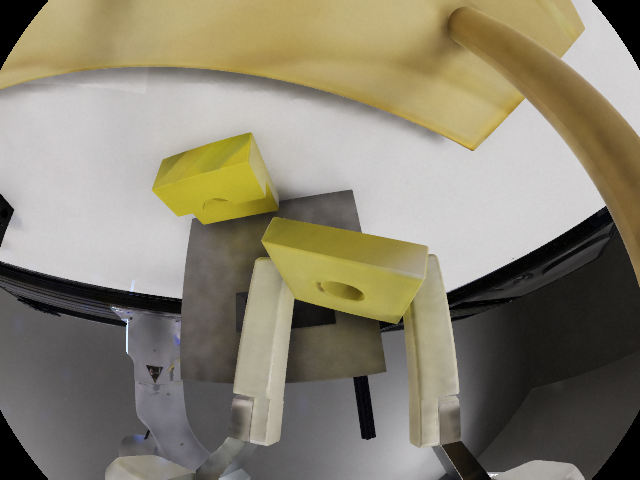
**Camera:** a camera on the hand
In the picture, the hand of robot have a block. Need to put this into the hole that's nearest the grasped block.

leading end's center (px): (350, 292)
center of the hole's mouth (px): (282, 308)
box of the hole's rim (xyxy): [235, 281, 336, 332]
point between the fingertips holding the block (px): (347, 263)
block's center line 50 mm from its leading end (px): (347, 230)
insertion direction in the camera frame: [0.12, 0.45, 0.89]
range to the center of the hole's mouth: 12.5 cm
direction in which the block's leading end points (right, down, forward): [0.12, 0.55, 0.82]
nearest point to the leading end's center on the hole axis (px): (280, 307)
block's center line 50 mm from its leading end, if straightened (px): (348, 248)
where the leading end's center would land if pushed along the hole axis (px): (350, 294)
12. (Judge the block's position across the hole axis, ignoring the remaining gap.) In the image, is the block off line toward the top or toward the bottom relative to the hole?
Toward the top
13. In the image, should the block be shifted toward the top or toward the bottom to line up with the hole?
Toward the bottom
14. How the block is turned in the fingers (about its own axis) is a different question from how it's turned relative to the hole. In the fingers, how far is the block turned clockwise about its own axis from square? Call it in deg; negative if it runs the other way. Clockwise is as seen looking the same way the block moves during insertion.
16
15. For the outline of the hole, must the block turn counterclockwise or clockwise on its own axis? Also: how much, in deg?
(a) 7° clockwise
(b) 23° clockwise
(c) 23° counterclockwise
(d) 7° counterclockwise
c
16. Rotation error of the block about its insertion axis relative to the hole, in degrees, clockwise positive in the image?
+23
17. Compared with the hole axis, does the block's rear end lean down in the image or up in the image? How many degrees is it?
up, 7°
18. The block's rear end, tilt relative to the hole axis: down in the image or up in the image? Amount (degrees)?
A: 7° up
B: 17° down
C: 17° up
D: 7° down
A
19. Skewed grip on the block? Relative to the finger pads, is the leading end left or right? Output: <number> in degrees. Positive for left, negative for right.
0
